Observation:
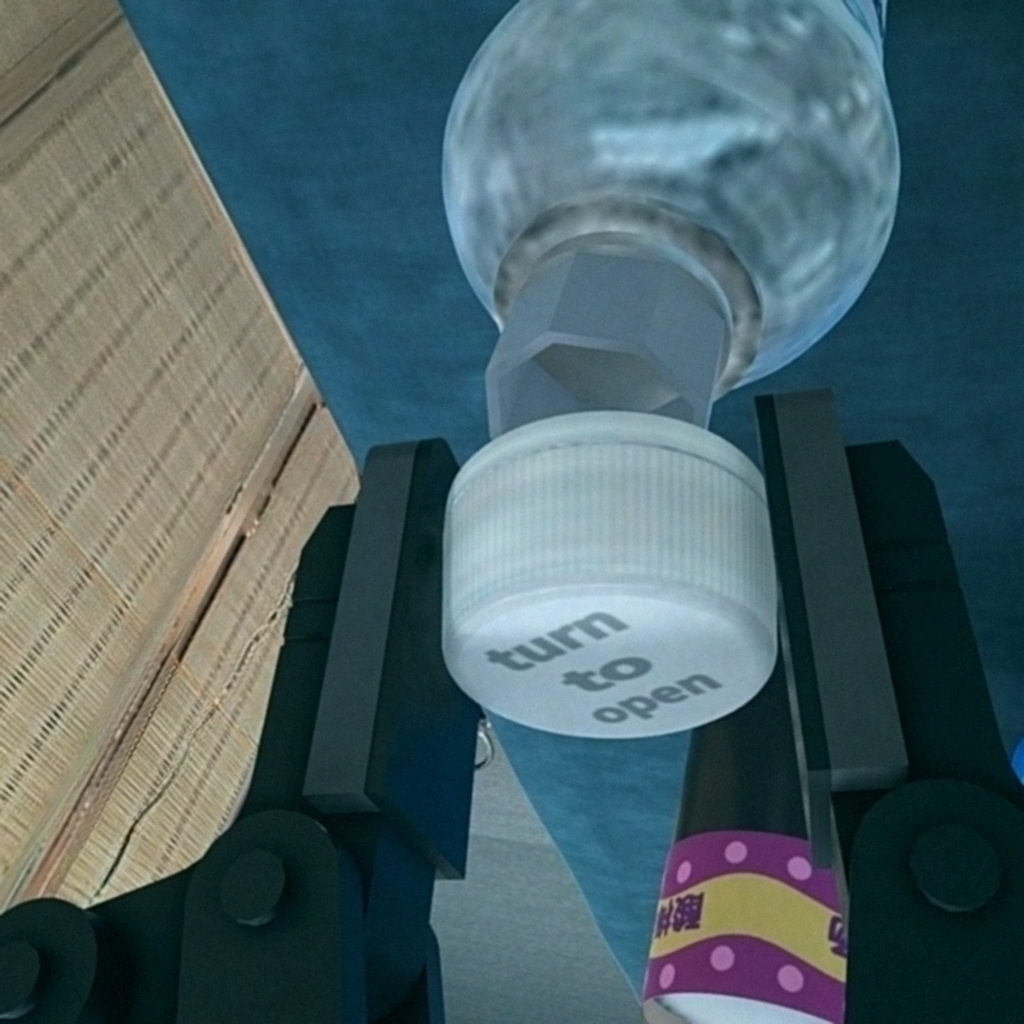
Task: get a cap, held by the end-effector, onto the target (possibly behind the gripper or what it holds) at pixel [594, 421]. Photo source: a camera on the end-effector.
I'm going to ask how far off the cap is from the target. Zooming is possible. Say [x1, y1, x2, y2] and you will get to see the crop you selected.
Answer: [350, 170, 900, 720]
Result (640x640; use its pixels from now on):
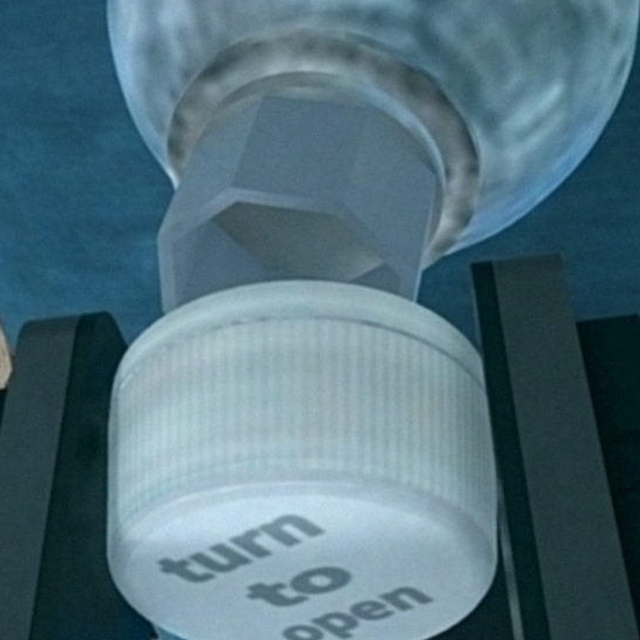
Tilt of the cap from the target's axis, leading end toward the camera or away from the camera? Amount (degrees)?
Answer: Toward, 1°
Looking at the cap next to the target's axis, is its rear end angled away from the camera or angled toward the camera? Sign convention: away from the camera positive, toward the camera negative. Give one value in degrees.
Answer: 1
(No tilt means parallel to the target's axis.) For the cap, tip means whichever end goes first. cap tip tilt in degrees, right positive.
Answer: -12
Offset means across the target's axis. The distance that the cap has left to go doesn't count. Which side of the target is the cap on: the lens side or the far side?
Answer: the lens side
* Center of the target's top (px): (284, 292)
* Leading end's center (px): (298, 404)
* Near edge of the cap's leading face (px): (338, 279)
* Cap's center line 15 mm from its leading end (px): (299, 563)
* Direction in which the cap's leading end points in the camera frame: [0.06, -0.80, 0.60]
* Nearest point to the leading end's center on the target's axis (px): (249, 412)
